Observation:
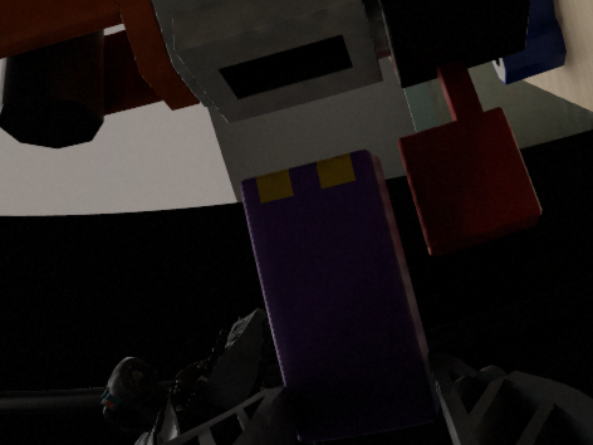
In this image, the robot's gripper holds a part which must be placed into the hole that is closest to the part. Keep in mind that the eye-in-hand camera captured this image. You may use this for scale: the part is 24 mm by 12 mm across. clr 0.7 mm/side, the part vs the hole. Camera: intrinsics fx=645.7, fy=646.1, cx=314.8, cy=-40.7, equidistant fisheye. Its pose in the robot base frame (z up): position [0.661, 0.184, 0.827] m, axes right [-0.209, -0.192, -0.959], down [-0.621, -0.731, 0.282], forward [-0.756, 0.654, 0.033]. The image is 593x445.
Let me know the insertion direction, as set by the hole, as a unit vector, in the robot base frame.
[0.00, 1.00, 0.00]
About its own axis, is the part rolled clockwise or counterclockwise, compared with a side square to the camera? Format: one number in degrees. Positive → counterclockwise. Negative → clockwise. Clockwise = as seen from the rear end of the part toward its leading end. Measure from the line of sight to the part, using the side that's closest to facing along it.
13
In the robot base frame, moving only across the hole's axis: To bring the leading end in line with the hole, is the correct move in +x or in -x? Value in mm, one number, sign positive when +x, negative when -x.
-1.9
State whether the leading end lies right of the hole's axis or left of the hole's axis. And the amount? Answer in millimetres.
right, 0.4 mm
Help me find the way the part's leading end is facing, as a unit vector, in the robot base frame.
[0.27, 0.96, -0.02]
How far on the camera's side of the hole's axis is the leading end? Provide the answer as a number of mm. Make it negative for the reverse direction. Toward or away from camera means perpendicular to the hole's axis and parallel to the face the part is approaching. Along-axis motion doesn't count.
1.9
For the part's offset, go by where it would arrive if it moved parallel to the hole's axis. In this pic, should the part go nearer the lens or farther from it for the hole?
Farther
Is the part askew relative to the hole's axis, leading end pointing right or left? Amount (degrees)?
left, 1°
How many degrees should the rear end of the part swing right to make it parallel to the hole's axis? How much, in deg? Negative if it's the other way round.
-1
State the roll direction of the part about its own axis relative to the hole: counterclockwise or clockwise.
counterclockwise
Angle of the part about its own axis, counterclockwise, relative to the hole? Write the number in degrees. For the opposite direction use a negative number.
5
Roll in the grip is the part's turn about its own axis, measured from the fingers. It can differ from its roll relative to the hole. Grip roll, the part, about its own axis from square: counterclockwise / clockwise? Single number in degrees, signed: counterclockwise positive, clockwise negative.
5
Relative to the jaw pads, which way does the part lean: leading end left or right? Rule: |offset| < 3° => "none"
none
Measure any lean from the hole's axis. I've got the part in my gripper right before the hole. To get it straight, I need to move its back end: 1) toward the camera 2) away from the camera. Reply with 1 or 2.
1
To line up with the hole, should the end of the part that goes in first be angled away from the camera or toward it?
away
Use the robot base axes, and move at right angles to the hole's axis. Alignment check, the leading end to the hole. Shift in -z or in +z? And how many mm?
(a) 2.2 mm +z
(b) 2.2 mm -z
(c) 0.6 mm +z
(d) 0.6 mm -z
c
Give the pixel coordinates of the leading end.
(309, 167)
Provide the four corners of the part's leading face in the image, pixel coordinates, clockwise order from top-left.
(236, 179), (368, 146), (378, 153), (258, 183)
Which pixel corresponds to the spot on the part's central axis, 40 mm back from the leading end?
(361, 380)
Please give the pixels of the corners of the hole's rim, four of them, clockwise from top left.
(216, 69), (342, 33), (353, 67), (237, 100)
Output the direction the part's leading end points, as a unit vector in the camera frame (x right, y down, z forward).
[-0.22, -0.88, 0.43]
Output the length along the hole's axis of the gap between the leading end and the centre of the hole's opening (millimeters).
22.7 mm
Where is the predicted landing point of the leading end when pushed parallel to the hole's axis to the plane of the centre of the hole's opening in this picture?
(288, 63)
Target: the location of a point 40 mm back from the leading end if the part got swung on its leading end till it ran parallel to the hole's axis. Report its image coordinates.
(358, 385)
